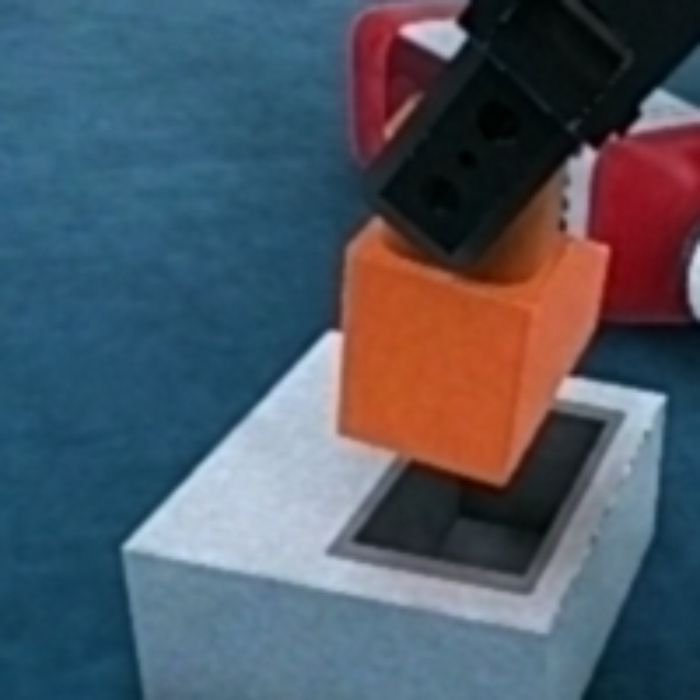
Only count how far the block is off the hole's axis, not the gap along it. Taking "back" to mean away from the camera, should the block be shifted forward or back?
back

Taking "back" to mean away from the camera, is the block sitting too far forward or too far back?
too far forward

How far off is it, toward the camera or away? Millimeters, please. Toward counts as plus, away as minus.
+8.1 mm

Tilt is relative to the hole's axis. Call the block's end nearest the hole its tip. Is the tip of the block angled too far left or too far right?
Too far left

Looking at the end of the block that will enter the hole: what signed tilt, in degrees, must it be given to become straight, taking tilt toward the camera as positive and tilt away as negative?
5.6°

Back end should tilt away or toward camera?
away

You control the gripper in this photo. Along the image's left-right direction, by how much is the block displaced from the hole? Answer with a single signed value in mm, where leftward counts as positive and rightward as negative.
+3.1 mm
